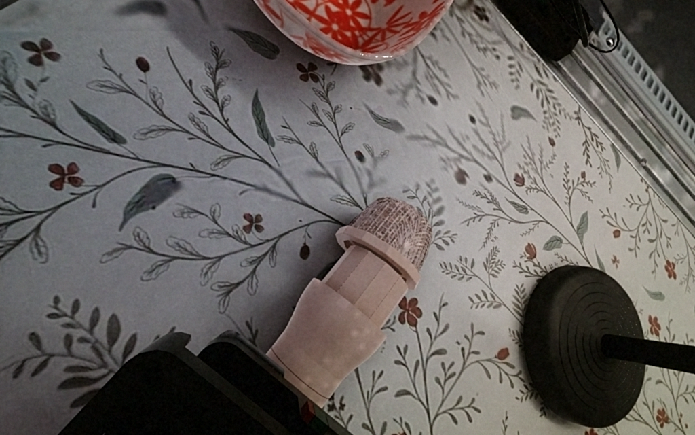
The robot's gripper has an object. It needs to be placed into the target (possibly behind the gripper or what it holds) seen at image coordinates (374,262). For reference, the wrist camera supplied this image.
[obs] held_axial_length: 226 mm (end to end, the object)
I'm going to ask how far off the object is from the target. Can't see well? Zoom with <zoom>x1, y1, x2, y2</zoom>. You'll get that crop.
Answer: <zoom>240, 150, 470, 380</zoom>
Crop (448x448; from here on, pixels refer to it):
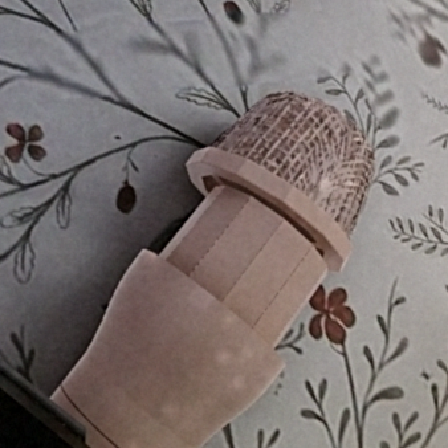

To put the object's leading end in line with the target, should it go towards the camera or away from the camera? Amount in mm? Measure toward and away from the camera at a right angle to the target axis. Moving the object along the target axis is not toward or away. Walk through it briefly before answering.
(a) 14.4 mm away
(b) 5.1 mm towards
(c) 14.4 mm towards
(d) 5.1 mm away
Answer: Leading end at (269, 230), target at (261, 218)
Gap along the axis ≈ 2.6 mm
Pushed straight in, it lands at (275, 222)
Its miss has a component of 4.5 px towards the camera
Scale that way ≈ 0.89 px/mm
Offset = 4.5 / 0.89 = 5.1 mm
=> d

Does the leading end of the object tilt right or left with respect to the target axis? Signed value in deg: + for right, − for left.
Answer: 4
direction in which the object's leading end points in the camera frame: [0.62, -0.73, 0.29]
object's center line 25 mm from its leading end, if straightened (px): (216, 311)
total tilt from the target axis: 4 degrees
